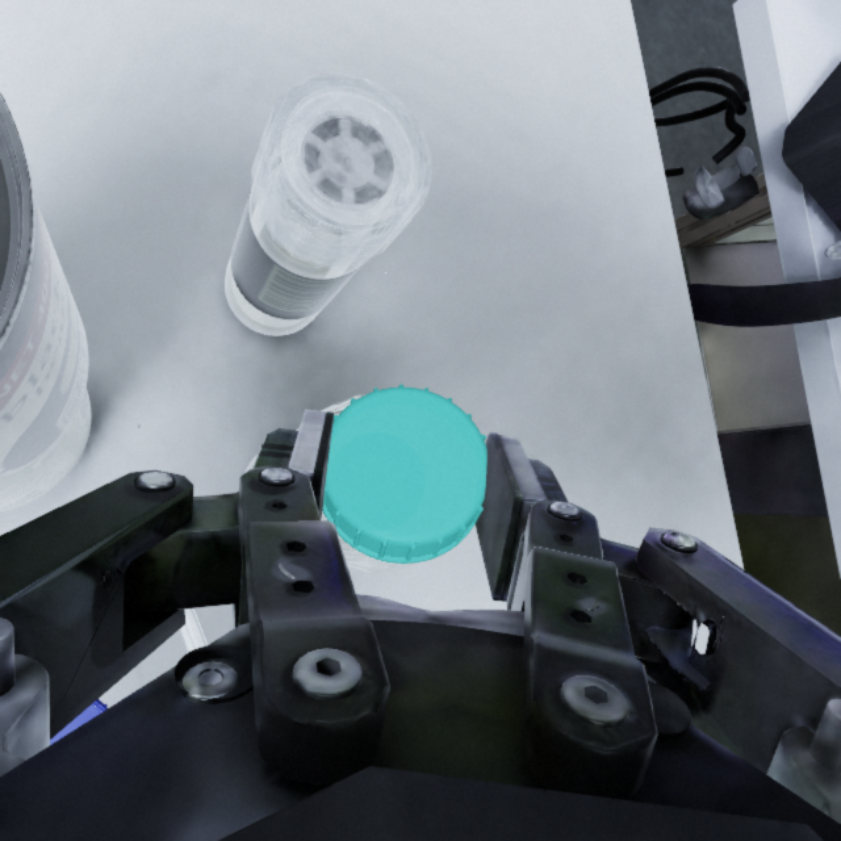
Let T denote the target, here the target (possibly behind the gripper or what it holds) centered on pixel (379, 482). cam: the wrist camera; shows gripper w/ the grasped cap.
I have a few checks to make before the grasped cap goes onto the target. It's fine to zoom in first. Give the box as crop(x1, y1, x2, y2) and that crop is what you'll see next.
crop(180, 350, 500, 670)
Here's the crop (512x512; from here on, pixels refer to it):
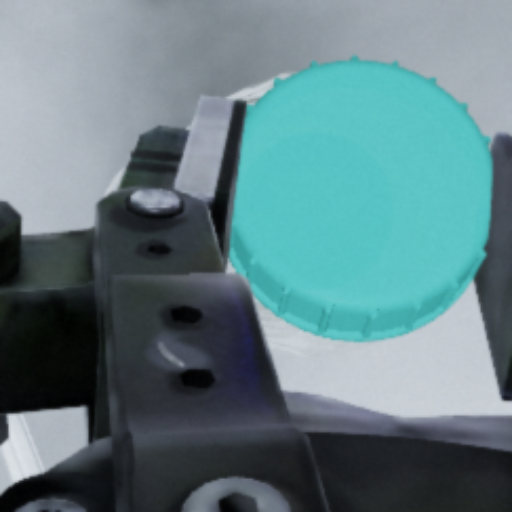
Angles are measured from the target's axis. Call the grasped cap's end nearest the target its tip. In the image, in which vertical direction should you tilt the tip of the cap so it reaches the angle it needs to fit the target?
Up
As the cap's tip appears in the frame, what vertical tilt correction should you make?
Tip tilted up
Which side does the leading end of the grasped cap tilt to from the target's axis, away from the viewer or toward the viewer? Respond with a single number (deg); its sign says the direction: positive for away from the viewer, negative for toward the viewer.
10
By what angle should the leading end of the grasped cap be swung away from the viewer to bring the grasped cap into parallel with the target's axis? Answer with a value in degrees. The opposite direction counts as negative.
-10
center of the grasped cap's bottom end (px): (355, 206)
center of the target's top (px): (320, 211)
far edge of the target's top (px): (452, 199)
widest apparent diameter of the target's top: 289 px
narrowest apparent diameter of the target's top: 272 px
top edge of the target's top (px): (307, 68)
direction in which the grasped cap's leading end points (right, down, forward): [-0.14, 0.44, 0.89]
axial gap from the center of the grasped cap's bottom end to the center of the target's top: 19.3 mm
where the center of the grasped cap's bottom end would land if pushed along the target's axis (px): (317, 210)
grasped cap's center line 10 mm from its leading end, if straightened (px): (378, 204)
